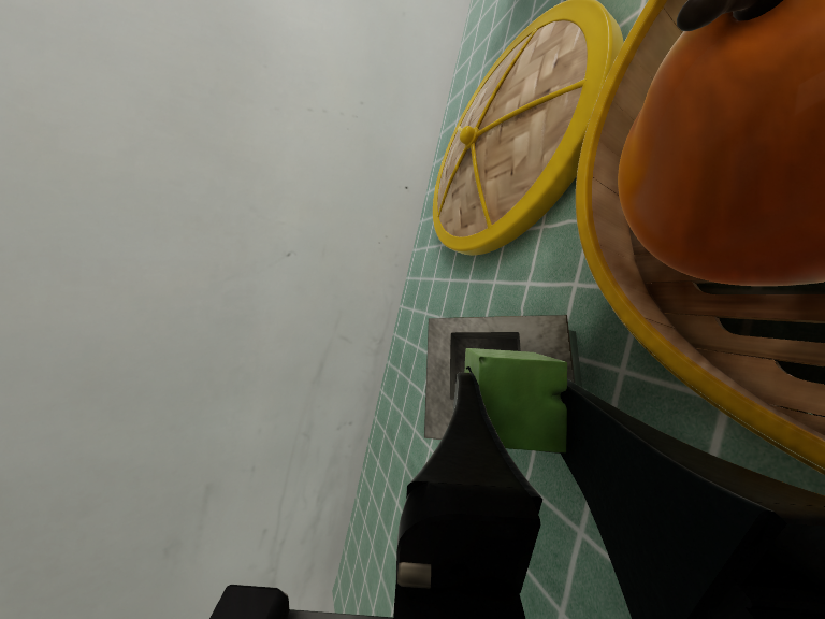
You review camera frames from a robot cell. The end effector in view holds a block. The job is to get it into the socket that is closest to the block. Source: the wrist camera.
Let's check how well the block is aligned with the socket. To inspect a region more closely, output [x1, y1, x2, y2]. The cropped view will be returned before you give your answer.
[400, 280, 620, 500]
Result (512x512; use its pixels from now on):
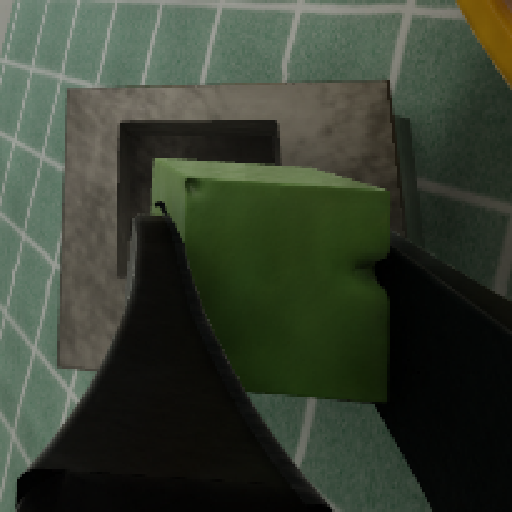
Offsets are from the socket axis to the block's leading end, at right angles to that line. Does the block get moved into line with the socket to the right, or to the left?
left
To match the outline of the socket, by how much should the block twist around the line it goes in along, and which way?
Anticlockwise, 3°.
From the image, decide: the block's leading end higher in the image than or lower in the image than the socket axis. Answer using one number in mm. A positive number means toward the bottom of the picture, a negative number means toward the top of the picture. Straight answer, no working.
+10
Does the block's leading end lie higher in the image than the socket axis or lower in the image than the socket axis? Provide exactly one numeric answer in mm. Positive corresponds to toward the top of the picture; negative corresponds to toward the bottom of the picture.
-10
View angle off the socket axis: 5°
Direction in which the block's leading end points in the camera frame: [0.01, 0.05, 1.00]
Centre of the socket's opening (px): x=198, y=200
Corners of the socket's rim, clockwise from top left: x=118, y=121, x=280, y=119, x=291, y=292, x=116, y=280
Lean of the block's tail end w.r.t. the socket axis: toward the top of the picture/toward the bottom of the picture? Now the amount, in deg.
Down, 14°
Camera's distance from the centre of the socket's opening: 15.1 cm
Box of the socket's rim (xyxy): [116, 119, 291, 292]
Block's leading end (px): x=229, y=243
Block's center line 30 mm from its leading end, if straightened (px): x=229, y=239
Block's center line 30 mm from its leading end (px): x=287, y=287
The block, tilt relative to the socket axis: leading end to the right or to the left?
Left
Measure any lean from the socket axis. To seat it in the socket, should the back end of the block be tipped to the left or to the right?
left
